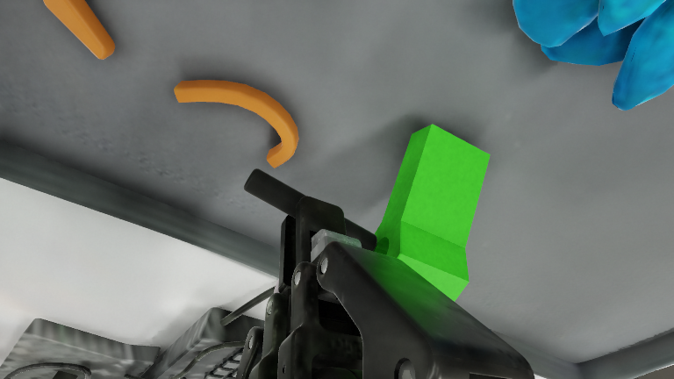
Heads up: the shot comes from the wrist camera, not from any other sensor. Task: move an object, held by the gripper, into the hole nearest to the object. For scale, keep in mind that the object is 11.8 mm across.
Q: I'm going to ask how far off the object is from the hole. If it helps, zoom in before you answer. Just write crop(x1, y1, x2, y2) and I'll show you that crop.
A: crop(320, 210, 420, 310)
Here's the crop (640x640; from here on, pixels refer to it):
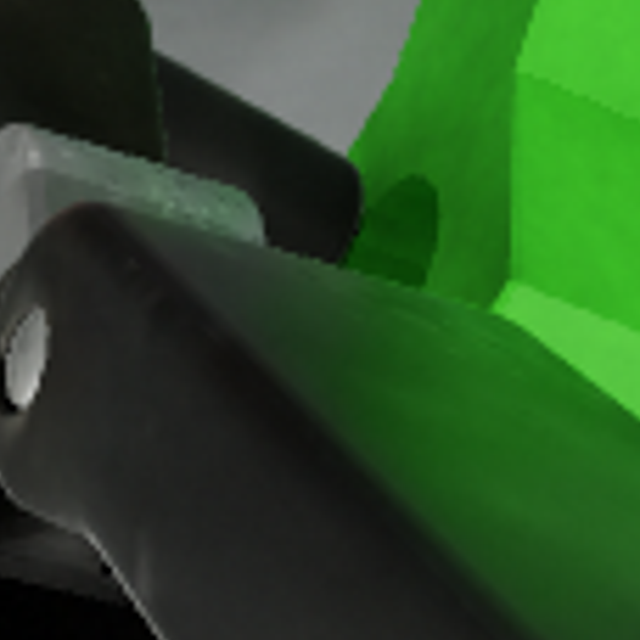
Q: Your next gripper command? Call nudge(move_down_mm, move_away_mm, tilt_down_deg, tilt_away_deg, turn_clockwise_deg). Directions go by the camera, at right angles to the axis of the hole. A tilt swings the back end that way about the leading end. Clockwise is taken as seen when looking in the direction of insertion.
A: nudge(0.1, -6.5, 7, -2, 0)
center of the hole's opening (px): (388, 262)
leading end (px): (330, 236)
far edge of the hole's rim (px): (352, 247)
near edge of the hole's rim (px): (427, 278)
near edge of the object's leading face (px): (356, 247)
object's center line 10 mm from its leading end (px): (221, 176)
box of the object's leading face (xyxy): [288, 170, 373, 305]
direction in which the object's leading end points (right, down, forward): [0.85, 0.49, 0.20]
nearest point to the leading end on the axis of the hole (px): (362, 251)
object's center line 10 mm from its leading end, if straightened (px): (217, 190)
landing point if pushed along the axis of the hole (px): (355, 247)
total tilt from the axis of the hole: 7.0°
